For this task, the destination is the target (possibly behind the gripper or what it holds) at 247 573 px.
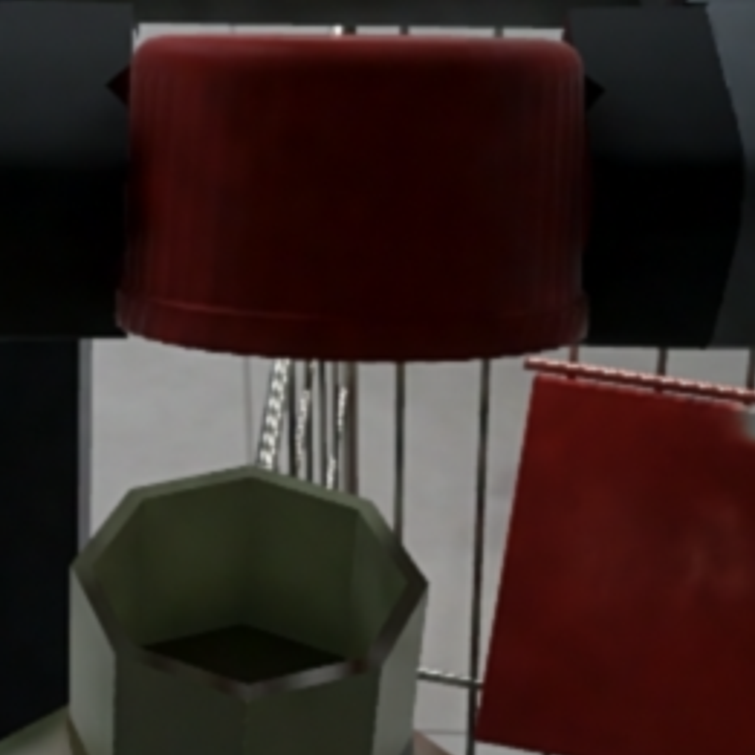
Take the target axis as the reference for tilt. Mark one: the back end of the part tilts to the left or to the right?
left
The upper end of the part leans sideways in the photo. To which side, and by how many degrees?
Left, 3°
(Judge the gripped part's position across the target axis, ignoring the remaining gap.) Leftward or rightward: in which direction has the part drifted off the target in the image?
Rightward
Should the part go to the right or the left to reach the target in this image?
The left
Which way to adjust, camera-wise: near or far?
Near.
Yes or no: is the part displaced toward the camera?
No
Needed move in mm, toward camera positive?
0.7 mm
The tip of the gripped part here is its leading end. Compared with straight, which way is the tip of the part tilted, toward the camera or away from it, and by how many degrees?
Toward the camera, 26°
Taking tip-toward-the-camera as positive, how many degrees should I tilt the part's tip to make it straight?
-26 degrees
